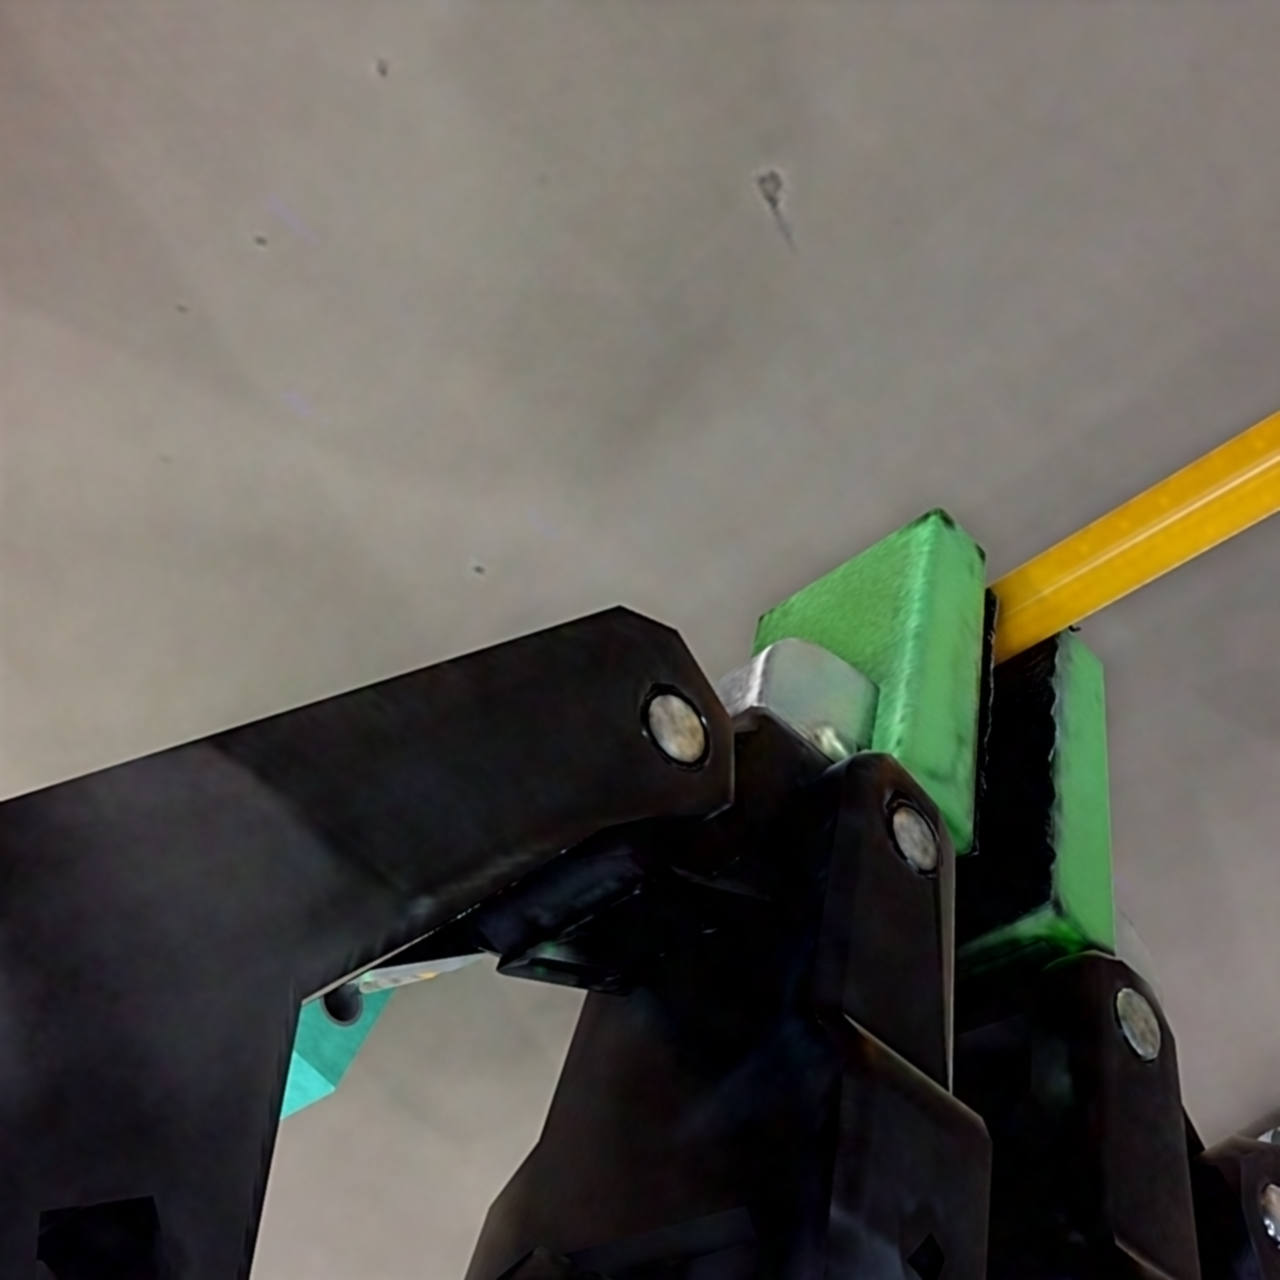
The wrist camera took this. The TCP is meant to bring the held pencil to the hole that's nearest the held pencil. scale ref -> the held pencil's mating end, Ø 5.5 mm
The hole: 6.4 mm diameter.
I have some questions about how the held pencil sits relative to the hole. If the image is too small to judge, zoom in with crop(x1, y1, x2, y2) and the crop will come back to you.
crop(300, 960, 400, 1060)
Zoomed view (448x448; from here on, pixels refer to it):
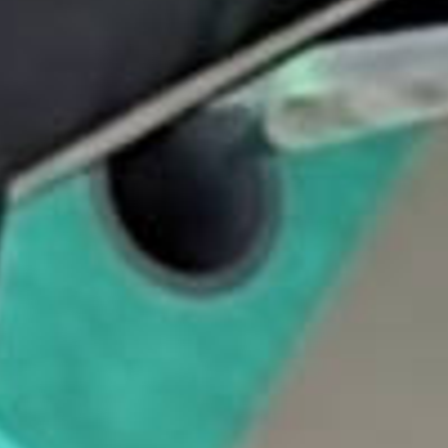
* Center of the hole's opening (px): [186, 184]
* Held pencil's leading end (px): [229, 157]
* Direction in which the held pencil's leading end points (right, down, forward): [-0.64, 0.45, 0.62]
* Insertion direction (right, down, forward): [-0.69, 0.48, 0.54]
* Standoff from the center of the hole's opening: 3 mm
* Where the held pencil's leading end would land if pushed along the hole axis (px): [178, 186]
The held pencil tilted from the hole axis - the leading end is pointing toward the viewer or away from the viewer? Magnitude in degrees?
5° away
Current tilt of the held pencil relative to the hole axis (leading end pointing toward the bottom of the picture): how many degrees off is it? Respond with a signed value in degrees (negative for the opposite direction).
0
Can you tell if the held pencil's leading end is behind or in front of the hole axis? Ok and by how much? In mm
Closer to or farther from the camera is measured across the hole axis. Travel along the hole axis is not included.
0 mm
